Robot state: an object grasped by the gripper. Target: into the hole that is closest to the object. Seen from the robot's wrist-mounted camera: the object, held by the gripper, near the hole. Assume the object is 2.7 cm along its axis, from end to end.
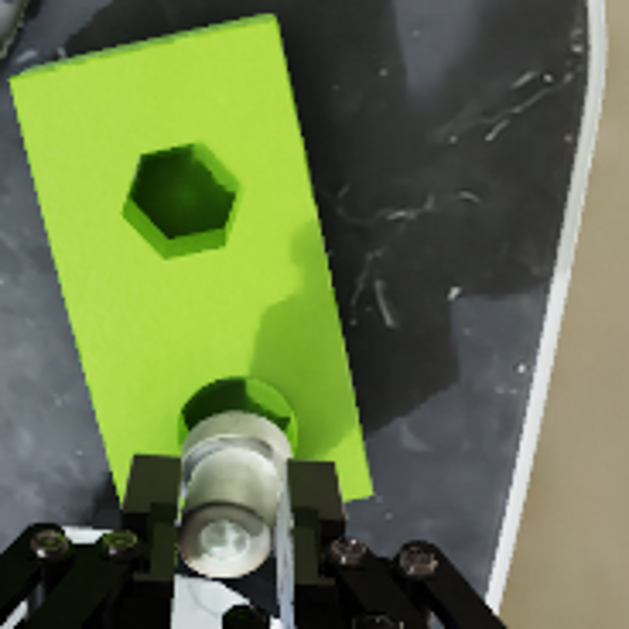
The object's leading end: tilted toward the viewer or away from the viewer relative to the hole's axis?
toward
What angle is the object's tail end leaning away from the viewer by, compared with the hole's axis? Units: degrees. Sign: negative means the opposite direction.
+10
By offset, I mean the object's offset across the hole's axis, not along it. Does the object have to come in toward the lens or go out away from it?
in
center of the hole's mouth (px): x=237, y=435
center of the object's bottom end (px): x=236, y=458
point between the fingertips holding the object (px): x=230, y=488
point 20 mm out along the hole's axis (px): x=238, y=480
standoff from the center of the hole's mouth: 0.69 cm
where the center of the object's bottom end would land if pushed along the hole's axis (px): x=236, y=443
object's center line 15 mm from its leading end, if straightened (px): x=237, y=494
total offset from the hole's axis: 0.17 cm
